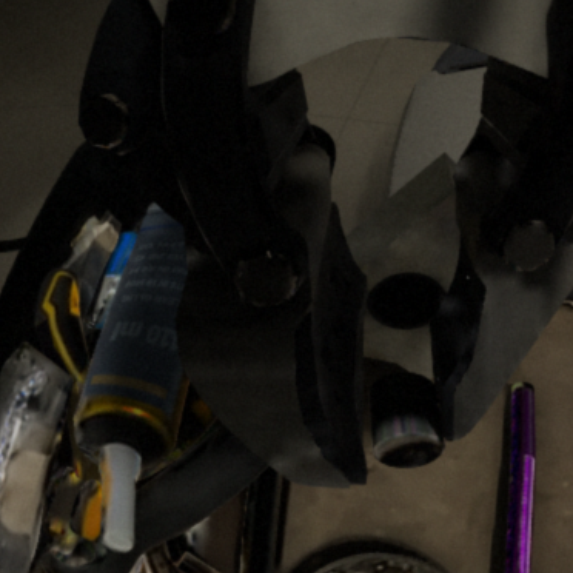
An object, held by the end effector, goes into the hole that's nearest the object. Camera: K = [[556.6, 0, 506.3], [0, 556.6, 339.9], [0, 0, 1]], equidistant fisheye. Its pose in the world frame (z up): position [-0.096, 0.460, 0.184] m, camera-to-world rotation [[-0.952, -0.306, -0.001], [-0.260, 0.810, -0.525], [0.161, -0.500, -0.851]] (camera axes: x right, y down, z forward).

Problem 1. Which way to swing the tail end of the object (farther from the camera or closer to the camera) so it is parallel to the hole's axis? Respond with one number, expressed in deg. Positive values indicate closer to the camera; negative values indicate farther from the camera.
3
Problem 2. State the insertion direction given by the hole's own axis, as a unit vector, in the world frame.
[0.40, -0.87, -0.28]
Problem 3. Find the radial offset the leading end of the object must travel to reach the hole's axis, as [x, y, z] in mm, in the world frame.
[-3.7, -0.5, -3.4]
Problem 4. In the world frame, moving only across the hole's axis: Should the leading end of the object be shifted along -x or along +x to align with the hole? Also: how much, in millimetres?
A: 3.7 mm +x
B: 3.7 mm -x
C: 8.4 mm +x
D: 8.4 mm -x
B
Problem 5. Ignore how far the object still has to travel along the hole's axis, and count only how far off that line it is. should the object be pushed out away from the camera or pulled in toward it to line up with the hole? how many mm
pushed out away from the camera, 3.8 mm
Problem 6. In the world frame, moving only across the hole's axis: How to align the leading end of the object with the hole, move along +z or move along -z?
-z
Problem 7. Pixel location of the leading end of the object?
[401, 390]
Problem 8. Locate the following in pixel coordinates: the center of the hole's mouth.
[407, 302]
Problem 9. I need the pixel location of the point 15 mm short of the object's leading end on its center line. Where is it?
[407, 449]
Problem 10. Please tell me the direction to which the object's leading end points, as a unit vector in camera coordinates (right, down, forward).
[-0.19, -0.72, 0.67]
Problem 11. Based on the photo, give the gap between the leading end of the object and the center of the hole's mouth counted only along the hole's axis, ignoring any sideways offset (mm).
33.8 mm
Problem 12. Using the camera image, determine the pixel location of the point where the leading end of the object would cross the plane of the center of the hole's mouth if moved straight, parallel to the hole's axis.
[393, 292]
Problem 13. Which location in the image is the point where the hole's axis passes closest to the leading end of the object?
[418, 400]
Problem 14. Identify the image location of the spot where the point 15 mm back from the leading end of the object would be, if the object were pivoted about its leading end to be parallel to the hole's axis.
[407, 447]
